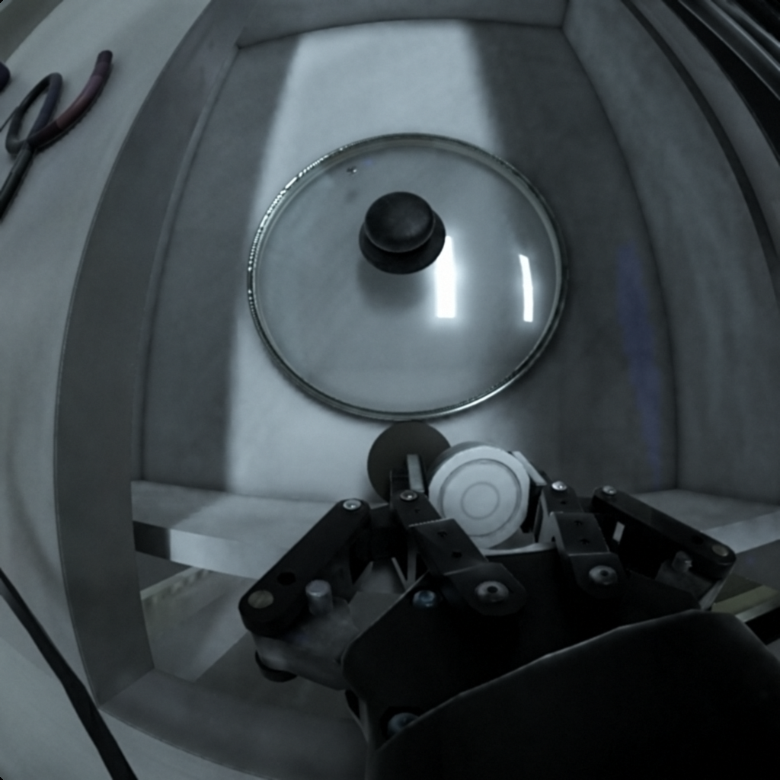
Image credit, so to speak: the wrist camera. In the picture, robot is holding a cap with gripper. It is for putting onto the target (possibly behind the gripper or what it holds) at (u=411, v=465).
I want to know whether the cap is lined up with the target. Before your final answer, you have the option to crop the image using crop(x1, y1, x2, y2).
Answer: crop(380, 350, 670, 640)
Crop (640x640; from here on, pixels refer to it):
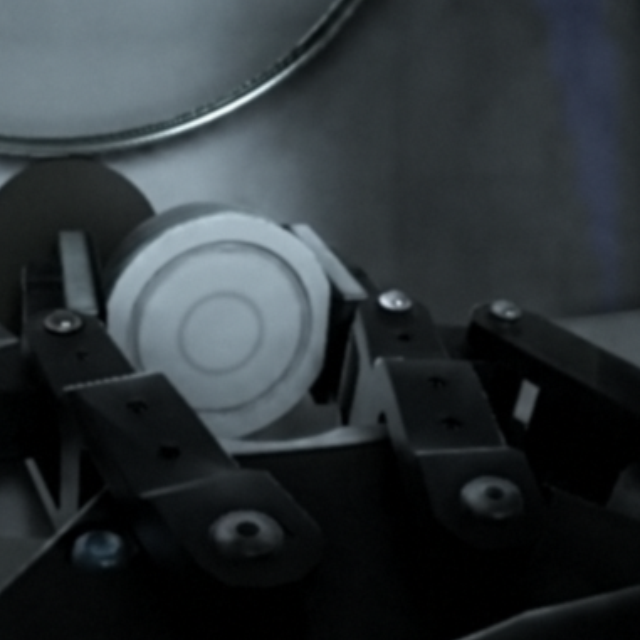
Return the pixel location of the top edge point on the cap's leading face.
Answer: (209, 200)
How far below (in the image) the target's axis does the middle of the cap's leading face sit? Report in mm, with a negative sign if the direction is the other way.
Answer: 8.6
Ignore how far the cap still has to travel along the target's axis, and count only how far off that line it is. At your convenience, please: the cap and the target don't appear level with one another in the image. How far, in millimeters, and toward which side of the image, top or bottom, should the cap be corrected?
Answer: Toward the top, 8.6 mm
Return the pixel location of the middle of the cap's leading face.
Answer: (204, 310)
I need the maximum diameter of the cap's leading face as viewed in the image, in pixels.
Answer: 224
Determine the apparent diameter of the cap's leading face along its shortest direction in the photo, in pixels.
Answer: 201
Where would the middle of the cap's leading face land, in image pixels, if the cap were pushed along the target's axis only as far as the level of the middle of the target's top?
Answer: (192, 296)
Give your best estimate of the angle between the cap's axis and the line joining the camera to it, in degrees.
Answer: 23
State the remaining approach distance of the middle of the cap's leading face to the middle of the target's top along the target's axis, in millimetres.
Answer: Hard to tell from nearly end-on: about 12 to 31 mm. A look from the side would settle it.
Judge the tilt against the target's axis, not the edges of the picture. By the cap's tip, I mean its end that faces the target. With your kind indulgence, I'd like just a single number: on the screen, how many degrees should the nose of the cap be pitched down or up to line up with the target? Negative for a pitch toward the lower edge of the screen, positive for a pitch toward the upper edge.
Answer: -11°
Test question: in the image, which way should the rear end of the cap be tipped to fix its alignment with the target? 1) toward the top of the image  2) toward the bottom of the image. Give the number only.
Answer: 1
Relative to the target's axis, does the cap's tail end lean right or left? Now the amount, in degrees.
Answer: 7° right
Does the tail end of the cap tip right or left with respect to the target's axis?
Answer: right
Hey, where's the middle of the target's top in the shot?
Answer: (68, 256)
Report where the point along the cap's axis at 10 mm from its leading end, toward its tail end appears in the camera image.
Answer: (217, 328)
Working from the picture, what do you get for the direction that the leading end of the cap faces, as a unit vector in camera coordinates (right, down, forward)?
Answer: [-0.02, -0.06, 1.00]
